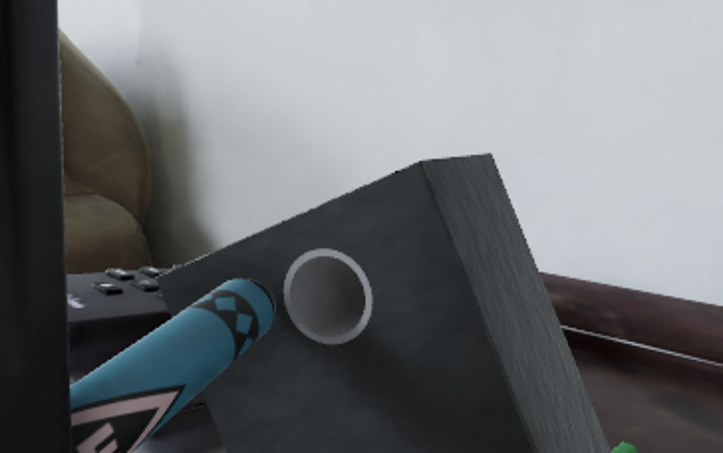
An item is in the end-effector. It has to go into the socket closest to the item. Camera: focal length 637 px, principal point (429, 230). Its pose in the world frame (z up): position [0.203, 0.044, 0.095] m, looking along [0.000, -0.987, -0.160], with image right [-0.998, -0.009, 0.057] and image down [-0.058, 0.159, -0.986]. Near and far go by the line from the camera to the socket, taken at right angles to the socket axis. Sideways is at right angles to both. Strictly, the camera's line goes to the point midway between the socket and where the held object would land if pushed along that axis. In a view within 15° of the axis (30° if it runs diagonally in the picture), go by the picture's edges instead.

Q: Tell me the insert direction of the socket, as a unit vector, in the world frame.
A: [-0.29, -0.96, 0.00]
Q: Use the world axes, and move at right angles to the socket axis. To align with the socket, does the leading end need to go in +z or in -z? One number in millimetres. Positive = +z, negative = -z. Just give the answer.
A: +0.5
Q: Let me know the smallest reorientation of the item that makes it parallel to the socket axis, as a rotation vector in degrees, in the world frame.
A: [9, -3, -2]
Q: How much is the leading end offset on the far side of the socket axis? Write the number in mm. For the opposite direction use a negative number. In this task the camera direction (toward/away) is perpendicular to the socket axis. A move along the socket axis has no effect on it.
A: +7.1
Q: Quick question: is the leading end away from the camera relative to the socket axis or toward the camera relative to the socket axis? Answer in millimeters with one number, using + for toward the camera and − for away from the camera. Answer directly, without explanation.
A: -7.1
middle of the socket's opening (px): (327, 297)
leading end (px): (256, 299)
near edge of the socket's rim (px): (361, 281)
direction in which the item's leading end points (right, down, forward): [0.26, -0.30, 0.92]
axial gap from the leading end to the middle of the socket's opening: 3.9 mm
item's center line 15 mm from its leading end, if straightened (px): (178, 333)
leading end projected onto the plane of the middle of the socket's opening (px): (273, 292)
